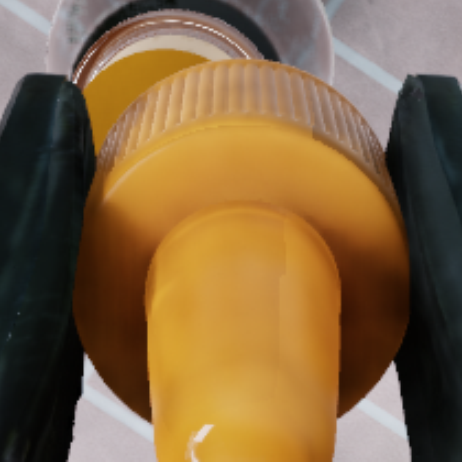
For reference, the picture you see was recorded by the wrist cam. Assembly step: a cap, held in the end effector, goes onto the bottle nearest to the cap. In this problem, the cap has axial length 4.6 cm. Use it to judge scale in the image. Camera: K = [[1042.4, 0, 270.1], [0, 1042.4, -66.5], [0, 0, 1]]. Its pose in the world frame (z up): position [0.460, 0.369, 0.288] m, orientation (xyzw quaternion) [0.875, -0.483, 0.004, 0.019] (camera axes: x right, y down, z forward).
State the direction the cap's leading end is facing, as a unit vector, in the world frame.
[0.06, 0.04, -1.00]
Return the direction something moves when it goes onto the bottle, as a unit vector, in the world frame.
[0.00, 0.00, -1.00]
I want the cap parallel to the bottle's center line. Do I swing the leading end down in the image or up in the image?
down
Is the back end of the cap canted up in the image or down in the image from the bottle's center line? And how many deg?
4.5 deg down
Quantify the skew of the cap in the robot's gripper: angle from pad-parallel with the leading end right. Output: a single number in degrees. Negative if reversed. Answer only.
0.7
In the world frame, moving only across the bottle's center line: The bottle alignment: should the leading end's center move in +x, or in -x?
-x
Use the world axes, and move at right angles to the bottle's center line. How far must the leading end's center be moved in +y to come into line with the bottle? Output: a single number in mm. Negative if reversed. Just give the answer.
8.7
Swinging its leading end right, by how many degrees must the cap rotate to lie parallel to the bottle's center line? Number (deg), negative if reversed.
0.2
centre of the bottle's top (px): (163, 147)
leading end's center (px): (241, 206)
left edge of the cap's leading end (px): (88, 207)
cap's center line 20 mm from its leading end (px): (241, 292)
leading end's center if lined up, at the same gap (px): (143, 205)
